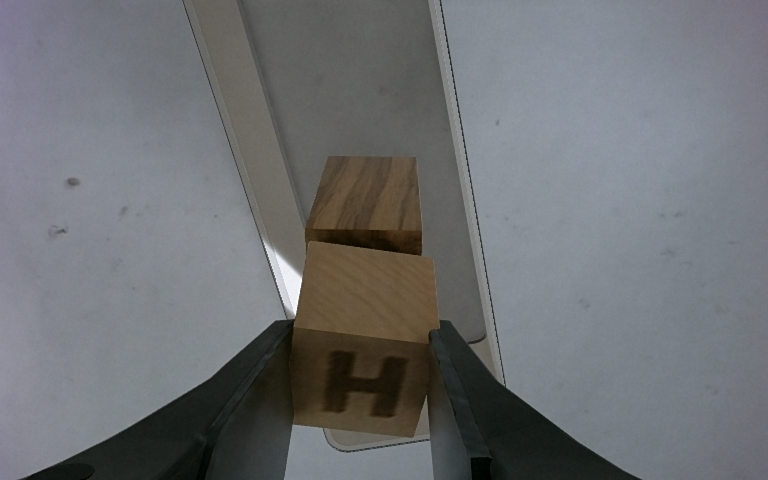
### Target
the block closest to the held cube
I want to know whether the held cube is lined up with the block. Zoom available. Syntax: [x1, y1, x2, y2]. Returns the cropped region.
[230, 160, 480, 410]
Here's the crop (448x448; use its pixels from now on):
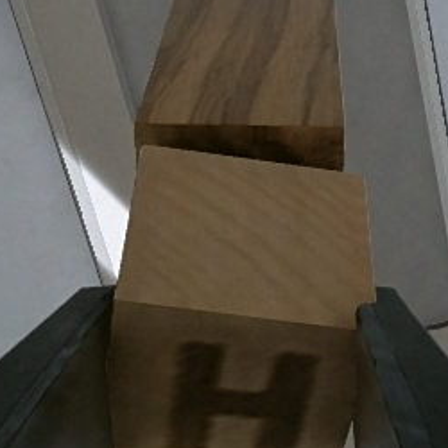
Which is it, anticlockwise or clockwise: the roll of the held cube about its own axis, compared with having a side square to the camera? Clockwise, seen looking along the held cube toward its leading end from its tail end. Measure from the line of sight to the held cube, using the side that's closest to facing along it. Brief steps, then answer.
Across its leading end, its midline runs from [131, 229] to [343, 257]
Square to the camera, that would run from [130, 238] to [345, 249]
So it's rolled about 6° clockwise
So: clockwise
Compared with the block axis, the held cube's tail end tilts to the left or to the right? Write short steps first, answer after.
Leading end at [238, 243]
20 mm back along its center line: [232, 348]
If it were straight, that would be at [229, 326]
The difference has a component of 5.0 px to the right
At about 8.15 px/mm, that's 5.0 / 8.15 = 0.6 mm
Its tail end leans asin(0.6 / 20) = 2° that way, so its leading end points to the left
So: right
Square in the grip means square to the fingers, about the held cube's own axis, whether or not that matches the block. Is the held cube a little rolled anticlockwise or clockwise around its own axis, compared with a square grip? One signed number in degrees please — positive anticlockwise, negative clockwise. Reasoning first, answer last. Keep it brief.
Across its leading end, its midline runs from [131, 229] to [343, 257]
Square in the fingers, that would run from [130, 242] to [345, 244]
So it's rolled about 9° clockwise
So: -9
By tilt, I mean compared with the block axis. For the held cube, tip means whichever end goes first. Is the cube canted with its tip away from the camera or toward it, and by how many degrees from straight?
Tip toward the camera, 10°
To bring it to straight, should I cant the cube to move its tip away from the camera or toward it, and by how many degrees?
Tip away from the camera, 10°
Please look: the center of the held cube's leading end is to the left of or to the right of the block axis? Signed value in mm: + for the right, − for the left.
0.1
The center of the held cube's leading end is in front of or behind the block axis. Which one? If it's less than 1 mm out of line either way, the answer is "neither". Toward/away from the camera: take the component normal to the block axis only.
neither
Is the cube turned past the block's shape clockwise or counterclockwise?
clockwise
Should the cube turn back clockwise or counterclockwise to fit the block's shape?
counterclockwise
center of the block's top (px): [239, 218]
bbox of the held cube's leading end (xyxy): [121, 142, 365, 333]
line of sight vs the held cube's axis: 40°
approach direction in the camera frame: [0.02, -0.43, 0.90]
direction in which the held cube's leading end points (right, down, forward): [0.01, -0.58, 0.82]
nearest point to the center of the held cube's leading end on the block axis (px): [237, 238]
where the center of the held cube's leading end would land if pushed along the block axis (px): [240, 223]
